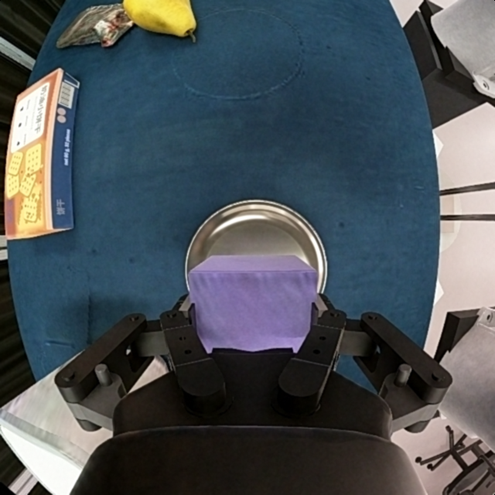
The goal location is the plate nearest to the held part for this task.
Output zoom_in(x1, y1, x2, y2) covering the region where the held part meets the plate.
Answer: zoom_in(130, 180, 360, 410)
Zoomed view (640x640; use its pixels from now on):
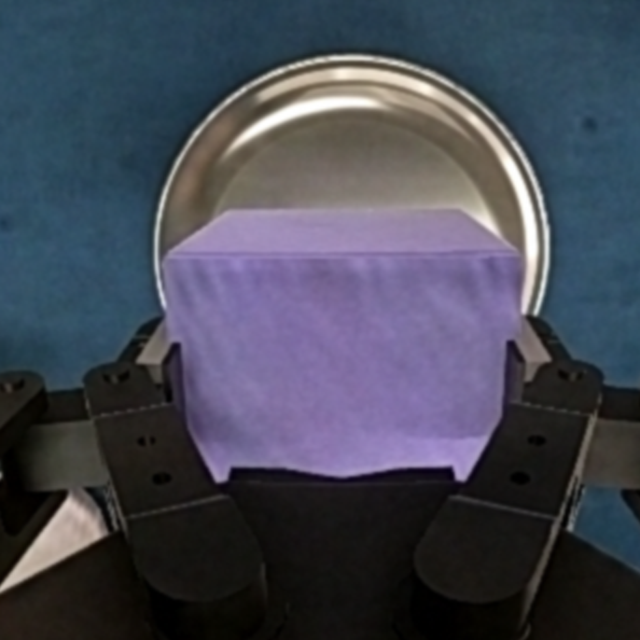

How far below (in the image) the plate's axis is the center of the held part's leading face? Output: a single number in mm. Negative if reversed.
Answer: 14

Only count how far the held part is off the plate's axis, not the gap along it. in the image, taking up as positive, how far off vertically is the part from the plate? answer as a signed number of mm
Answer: -14 mm

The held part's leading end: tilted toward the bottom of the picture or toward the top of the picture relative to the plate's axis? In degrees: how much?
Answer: 0 deg

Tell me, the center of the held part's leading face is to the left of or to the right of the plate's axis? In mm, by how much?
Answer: Left, 2 mm
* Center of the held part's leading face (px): (345, 329)
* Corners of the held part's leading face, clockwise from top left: (226, 209), (464, 208), (456, 434), (235, 435)
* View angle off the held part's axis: 17 deg

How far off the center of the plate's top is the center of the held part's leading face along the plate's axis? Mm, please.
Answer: Unclear from nearly end-on: probably 15 to 38 mm. A side view would help.
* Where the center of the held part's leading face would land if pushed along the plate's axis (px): (346, 310)
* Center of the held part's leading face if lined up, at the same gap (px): (351, 282)
